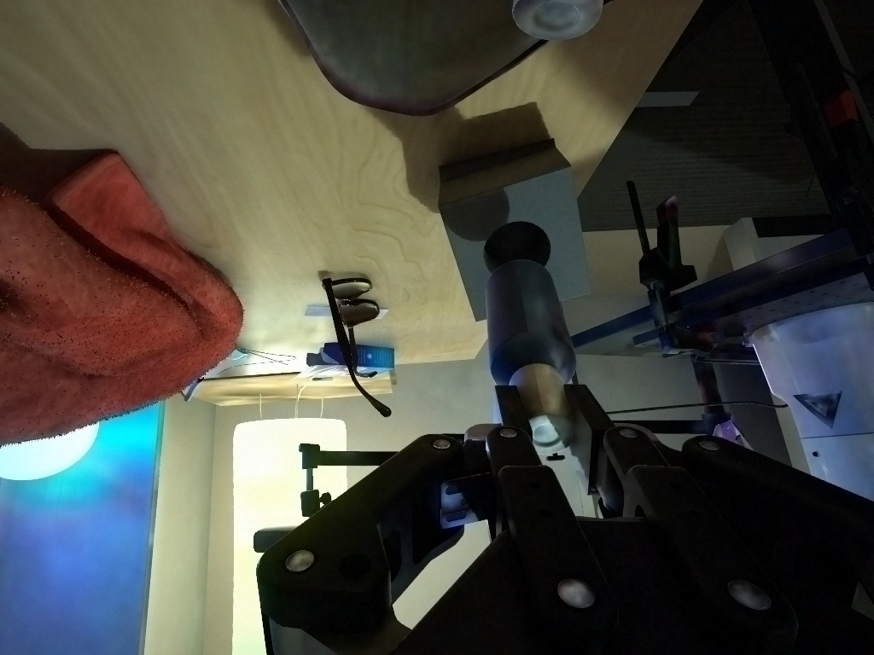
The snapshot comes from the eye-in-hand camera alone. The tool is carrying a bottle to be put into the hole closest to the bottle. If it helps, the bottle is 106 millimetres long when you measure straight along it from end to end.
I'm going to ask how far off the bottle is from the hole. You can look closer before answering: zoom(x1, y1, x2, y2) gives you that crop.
zoom(380, 190, 680, 490)
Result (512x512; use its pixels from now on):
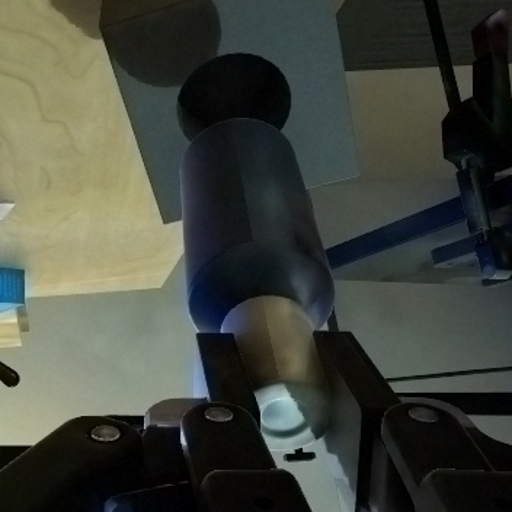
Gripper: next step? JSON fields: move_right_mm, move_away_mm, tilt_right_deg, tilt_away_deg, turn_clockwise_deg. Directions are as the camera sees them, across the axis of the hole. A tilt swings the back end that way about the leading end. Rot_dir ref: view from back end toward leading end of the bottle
{"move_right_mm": 3.7, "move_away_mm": -5.6, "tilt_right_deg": 1, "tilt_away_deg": -1, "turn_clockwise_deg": 0}
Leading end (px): (236, 166)
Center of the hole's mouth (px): (233, 106)
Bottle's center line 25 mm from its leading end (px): (245, 208)
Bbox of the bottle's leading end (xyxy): [181, 116, 293, 212]
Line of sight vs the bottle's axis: 29 degrees
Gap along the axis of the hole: 31.4 mm
